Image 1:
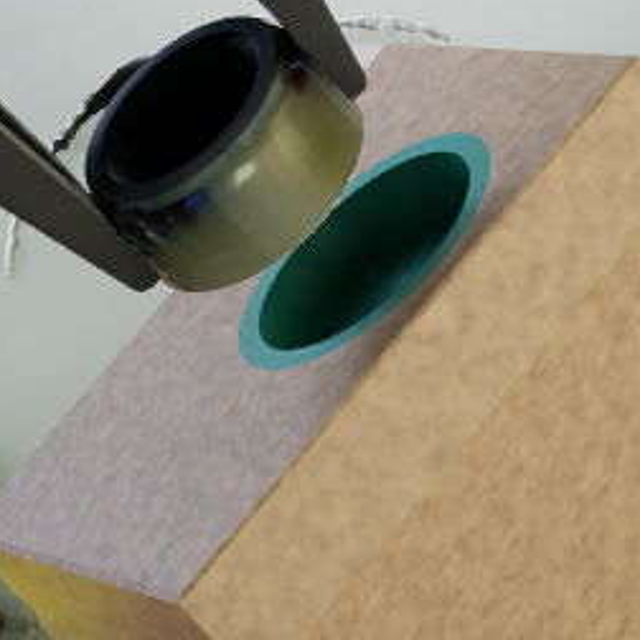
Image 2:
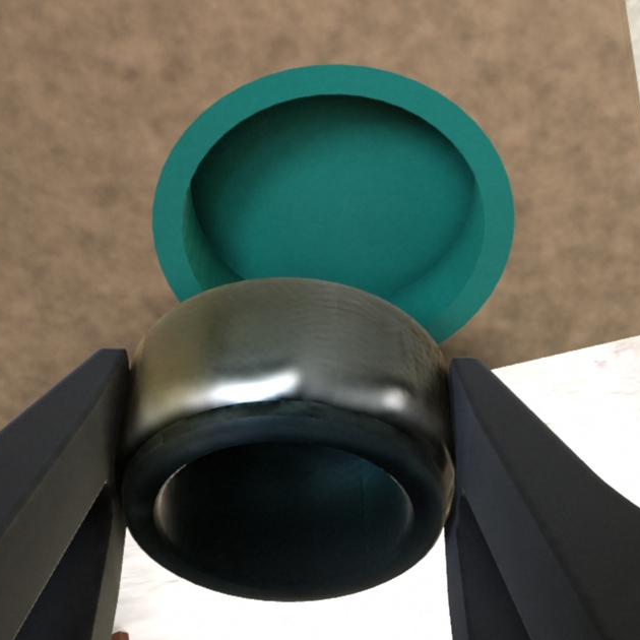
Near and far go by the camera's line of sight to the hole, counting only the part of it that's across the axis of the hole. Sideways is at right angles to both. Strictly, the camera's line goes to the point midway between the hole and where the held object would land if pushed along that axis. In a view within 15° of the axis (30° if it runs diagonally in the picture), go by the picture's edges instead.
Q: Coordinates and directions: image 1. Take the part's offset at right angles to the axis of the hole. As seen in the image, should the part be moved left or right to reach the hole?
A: Right
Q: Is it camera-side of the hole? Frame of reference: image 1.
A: Yes.
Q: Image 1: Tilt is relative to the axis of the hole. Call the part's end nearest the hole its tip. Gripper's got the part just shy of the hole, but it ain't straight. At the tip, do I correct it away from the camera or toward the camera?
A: Toward
